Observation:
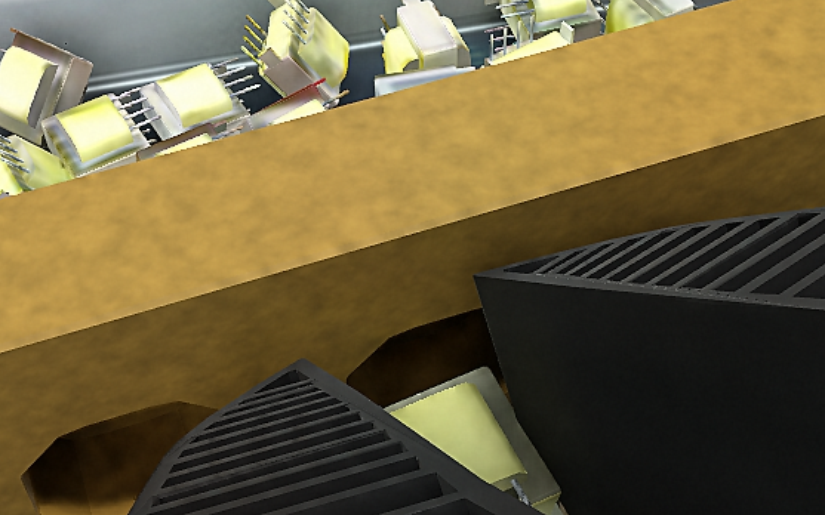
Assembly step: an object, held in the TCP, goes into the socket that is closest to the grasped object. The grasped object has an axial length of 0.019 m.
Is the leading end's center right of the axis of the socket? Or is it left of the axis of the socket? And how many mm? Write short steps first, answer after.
Leading end at [402, 413], socket at [446, 370]
Gap along the axis ≈ 5.3 mm
Pushed straight in, it lands at [384, 371]
Its miss has a component of 56.6 px left
Scale that way ≈ 10.15 px/mm
Offset = 56.6 / 10.15 = 5.6 mm
Final answer: 5.6 mm left
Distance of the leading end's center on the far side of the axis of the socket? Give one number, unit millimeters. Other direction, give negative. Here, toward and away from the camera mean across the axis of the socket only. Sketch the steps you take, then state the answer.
Leading end at [402, 413], socket at [446, 370]
Gap along the axis ≈ 5.3 mm
Pushed straight in, it lands at [384, 371]
Its miss has a component of 25.5 px closer to the camera
Scale that way ≈ 5.9 px/mm
Offset = 25.5 / 5.9 = 4.3 mm
Final answer: -4.3
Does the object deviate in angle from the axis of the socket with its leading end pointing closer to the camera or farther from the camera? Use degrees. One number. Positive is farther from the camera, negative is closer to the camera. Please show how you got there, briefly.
If it were straight, the object would be seen about 56° from end-on
It's seen about 68° from end-on
Its back end leans 68 - 56 = 12° farther from the camera, so its leading end points closer to the camera
Final answer: -12
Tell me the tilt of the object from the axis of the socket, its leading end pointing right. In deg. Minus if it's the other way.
-4
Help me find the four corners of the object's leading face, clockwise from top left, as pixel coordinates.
[318, 433], [487, 361], [480, 394], [318, 463]
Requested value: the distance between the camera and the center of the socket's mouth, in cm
13.4 cm
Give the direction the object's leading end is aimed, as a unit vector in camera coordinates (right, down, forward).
[-0.43, -0.80, 0.42]
